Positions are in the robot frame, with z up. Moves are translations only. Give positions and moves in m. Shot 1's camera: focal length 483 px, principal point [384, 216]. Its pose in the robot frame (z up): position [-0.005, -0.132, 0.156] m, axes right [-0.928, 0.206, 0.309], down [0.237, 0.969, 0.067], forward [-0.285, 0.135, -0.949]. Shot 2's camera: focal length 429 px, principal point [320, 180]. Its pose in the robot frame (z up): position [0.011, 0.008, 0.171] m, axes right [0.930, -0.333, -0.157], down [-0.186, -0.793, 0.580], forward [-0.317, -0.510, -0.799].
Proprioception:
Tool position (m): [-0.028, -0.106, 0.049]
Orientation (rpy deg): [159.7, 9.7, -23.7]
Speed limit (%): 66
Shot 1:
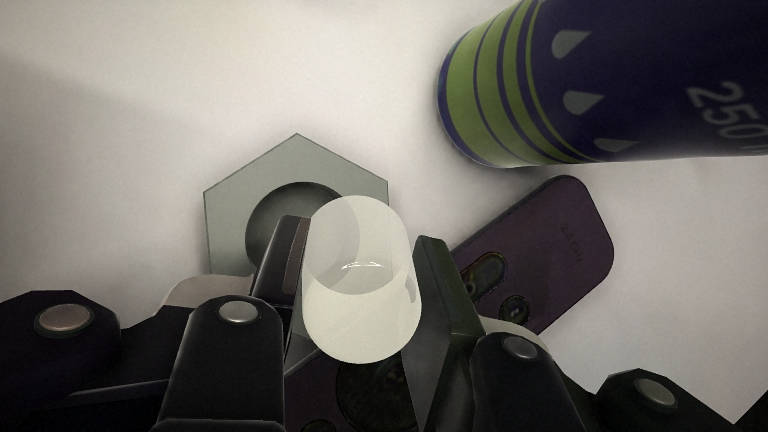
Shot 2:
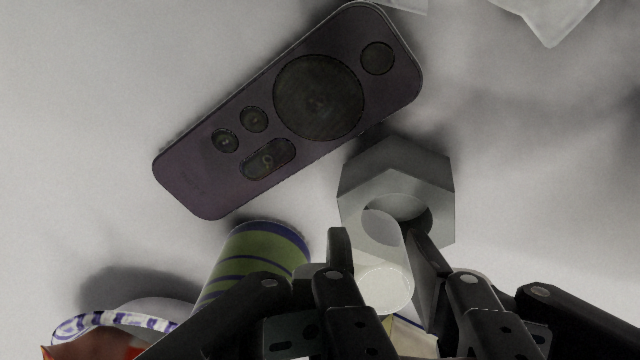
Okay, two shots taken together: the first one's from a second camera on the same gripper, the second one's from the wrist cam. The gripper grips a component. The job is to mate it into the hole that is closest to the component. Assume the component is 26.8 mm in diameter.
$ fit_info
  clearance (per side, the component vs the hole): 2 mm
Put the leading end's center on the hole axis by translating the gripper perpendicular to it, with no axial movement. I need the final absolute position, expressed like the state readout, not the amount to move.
[-0.018, -0.109, 0.049]
